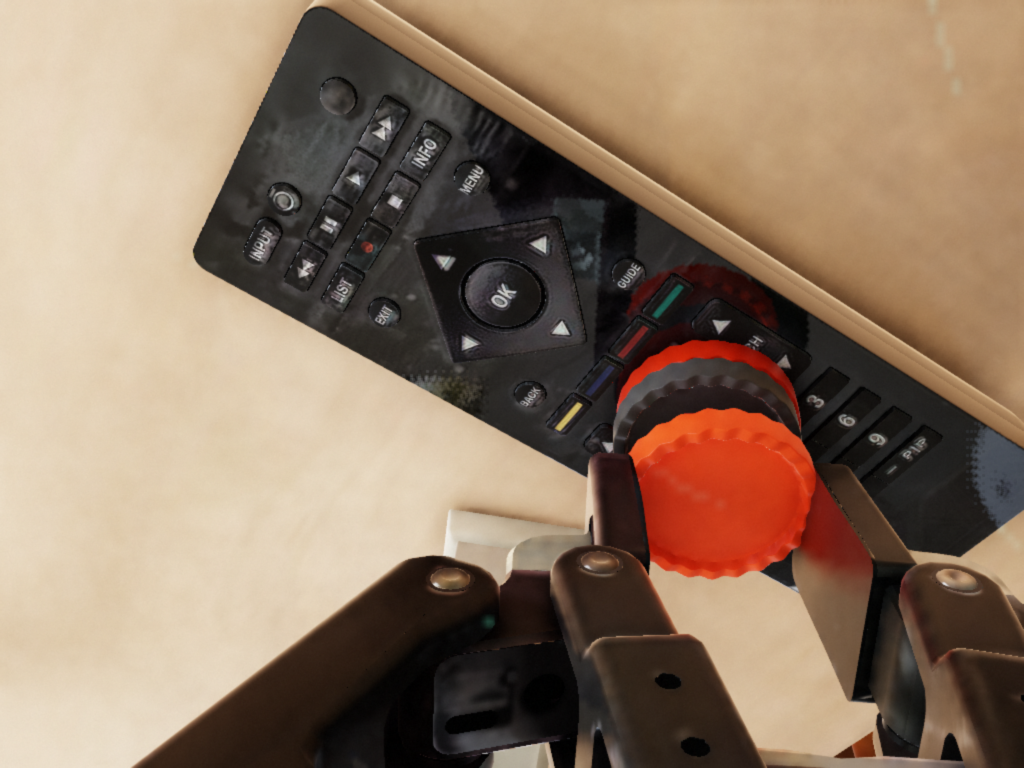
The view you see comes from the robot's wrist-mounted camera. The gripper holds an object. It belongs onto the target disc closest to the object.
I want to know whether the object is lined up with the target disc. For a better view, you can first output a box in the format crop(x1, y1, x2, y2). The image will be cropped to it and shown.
crop(520, 240, 920, 640)
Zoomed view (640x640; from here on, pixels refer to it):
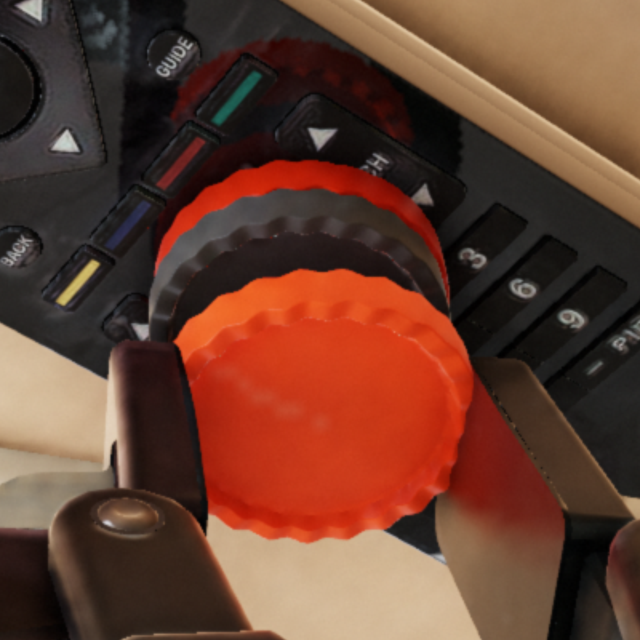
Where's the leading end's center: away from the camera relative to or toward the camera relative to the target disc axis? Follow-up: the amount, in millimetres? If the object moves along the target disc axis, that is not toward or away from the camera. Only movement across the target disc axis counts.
0.2 mm toward
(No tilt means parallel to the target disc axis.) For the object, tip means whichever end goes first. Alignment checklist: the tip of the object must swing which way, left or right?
right
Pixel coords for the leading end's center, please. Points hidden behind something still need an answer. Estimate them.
(310, 390)
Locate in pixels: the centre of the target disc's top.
(298, 340)
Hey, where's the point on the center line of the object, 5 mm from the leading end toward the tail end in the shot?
(316, 422)
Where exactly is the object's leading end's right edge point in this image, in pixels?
(470, 372)
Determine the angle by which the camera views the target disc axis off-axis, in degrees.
40
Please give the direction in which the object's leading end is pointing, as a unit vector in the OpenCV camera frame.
[0.05, -0.58, 0.82]
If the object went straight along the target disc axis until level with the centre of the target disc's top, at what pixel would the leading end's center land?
(304, 339)
